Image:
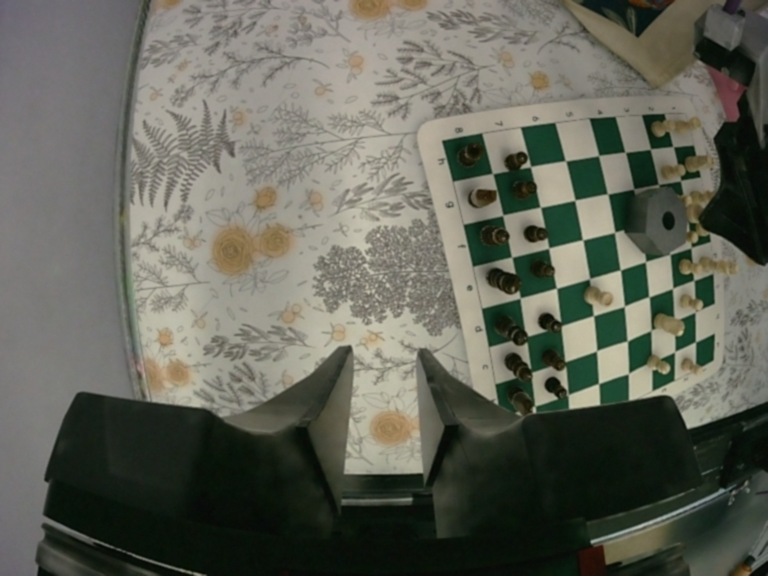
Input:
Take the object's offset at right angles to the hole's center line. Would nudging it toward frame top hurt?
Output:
Yes

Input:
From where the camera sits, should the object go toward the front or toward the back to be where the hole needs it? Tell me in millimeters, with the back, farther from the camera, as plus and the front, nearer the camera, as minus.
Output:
-3.7 mm

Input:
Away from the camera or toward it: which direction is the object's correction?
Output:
Toward the camera.

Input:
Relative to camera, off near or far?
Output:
Far
